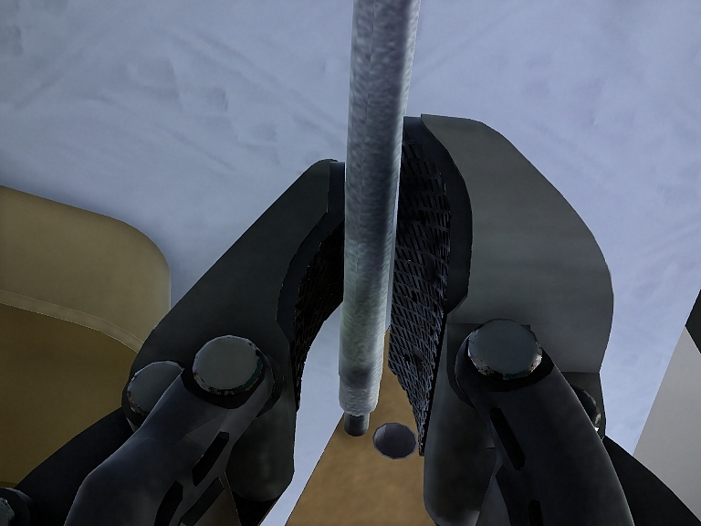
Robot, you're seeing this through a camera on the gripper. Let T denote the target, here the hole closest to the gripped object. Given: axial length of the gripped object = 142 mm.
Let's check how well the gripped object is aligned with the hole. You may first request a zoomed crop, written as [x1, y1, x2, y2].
[220, 296, 450, 526]
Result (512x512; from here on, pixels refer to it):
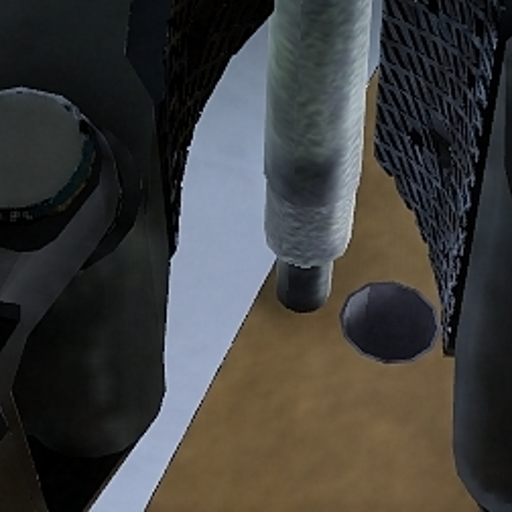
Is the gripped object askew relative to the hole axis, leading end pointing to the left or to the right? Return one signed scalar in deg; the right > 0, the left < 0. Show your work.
Leading end at [302, 290]
30 mm back along its center line: [317, 108]
If it were straight, that would be at [323, 95]
The difference has a component of 4.2 px to the left
At about 10.26 px/mm, that's 4.2 / 10.26 = 0.4 mm
Its tail end leans asin(0.4 / 30) = 1° that way, so its leading end points to the right
So: 1
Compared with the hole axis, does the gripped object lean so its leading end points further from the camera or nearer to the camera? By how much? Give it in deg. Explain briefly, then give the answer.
If it were straight, the gripped object would be seen about 39° from end-on
It's seen about 35° from end-on
Its tail end leans 39 - 35 = 4° nearer to the camera, so its leading end points further from the camera
So: 4° further
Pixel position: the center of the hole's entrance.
[389, 321]
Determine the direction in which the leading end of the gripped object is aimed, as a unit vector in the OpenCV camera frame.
[-0.04, 0.74, 0.67]
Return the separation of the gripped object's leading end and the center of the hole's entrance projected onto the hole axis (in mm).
1.9
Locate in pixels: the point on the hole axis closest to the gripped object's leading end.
[391, 311]
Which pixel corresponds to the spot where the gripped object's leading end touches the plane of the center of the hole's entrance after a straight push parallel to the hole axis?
[301, 301]
